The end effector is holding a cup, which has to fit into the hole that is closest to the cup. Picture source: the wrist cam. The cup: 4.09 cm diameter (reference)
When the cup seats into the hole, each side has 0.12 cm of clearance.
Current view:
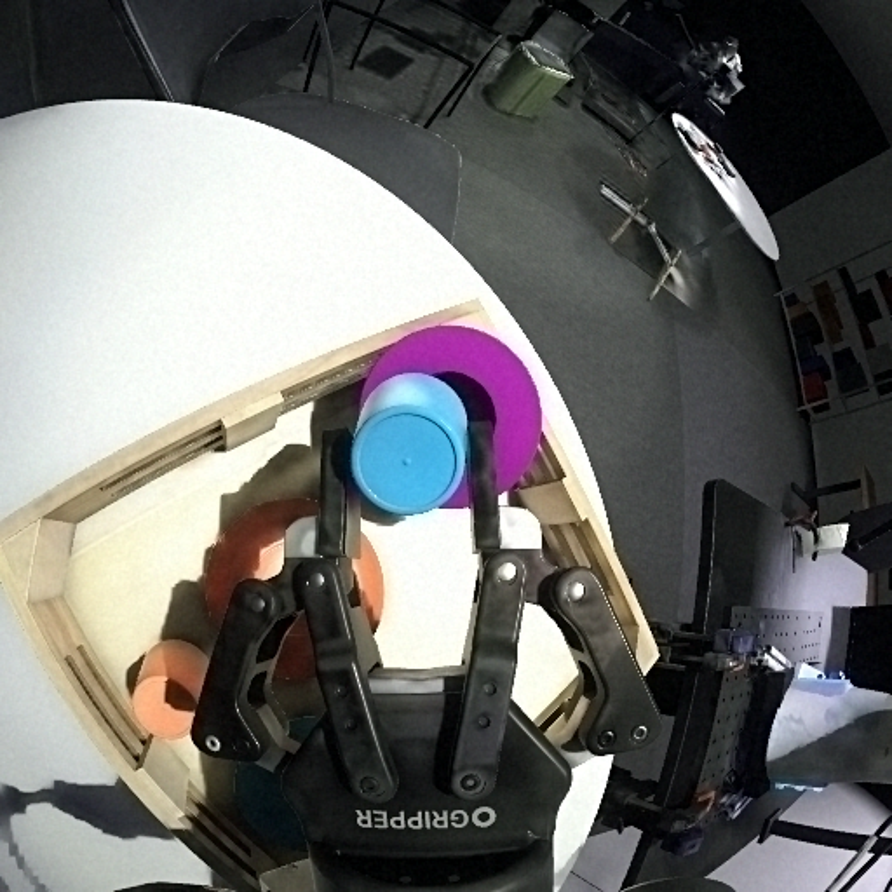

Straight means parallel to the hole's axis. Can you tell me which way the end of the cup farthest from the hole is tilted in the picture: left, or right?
Right
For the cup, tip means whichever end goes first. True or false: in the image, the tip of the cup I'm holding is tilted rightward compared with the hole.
False
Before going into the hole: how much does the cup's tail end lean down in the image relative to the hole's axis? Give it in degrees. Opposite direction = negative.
3
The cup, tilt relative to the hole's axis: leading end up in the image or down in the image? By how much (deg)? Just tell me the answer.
up, 3°
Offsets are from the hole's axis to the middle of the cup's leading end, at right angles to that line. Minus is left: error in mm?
-9.2 mm
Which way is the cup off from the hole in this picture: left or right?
left
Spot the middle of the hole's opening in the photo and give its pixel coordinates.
(447, 419)
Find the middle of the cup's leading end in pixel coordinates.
(413, 426)
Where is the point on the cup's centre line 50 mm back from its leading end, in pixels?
(407, 459)
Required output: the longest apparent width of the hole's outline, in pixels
96 px
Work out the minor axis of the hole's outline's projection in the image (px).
94 px
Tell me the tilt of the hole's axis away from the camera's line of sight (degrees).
9°
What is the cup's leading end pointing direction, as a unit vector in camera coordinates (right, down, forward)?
[-0.04, -0.22, 0.98]
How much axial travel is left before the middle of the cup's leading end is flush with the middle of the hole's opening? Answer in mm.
Hard to tell when looking along the axis: probably 17 to 38 mm. A look from the side would help.
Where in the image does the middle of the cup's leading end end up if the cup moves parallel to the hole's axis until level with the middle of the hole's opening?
(427, 418)
